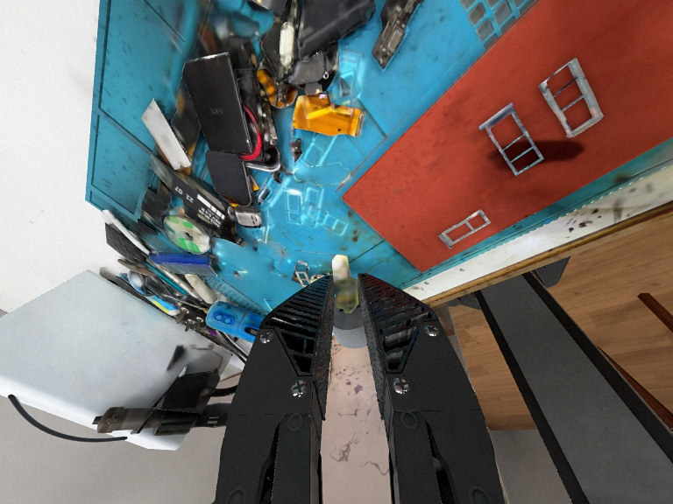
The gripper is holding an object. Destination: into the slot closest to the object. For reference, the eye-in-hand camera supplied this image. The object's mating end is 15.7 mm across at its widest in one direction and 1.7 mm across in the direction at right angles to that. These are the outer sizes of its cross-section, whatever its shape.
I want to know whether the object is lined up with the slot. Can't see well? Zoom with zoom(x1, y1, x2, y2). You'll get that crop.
zoom(300, 230, 410, 340)
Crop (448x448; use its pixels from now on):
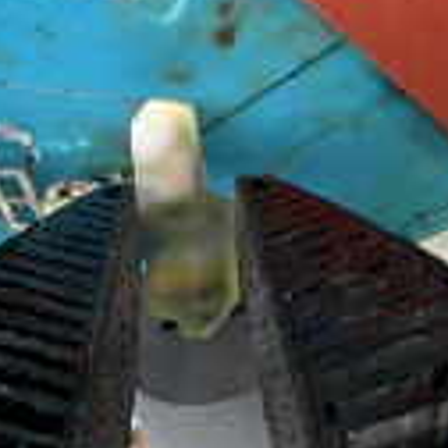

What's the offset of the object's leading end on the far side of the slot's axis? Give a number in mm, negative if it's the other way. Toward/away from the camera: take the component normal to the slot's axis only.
-4.7

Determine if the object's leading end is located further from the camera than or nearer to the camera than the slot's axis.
Nearer

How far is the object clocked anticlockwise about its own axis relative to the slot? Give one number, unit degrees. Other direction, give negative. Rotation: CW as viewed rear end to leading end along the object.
+1

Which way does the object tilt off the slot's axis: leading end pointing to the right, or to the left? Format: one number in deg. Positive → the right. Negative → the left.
-5

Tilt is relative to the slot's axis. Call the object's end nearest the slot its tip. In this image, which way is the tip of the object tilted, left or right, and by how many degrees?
Left, 5 degrees

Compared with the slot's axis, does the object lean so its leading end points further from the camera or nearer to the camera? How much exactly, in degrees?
Nearer, 6°

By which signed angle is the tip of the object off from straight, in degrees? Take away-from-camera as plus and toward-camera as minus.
-6°

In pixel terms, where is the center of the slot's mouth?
x=204, y=317

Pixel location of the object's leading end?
x=201, y=336

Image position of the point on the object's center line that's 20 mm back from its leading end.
x=179, y=240

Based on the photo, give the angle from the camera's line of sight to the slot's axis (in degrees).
42°

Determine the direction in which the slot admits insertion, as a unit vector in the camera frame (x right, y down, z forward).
[0.26, 0.81, 0.53]

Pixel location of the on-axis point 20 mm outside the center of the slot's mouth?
x=176, y=234

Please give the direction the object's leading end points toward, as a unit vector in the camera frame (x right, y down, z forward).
[0.20, 0.88, 0.43]

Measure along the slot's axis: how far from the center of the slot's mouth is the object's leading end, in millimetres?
1.0 mm

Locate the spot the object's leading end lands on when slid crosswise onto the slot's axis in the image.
x=203, y=313

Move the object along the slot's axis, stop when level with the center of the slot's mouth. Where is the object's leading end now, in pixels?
x=202, y=340

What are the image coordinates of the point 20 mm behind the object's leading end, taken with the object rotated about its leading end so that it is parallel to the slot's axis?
x=172, y=252
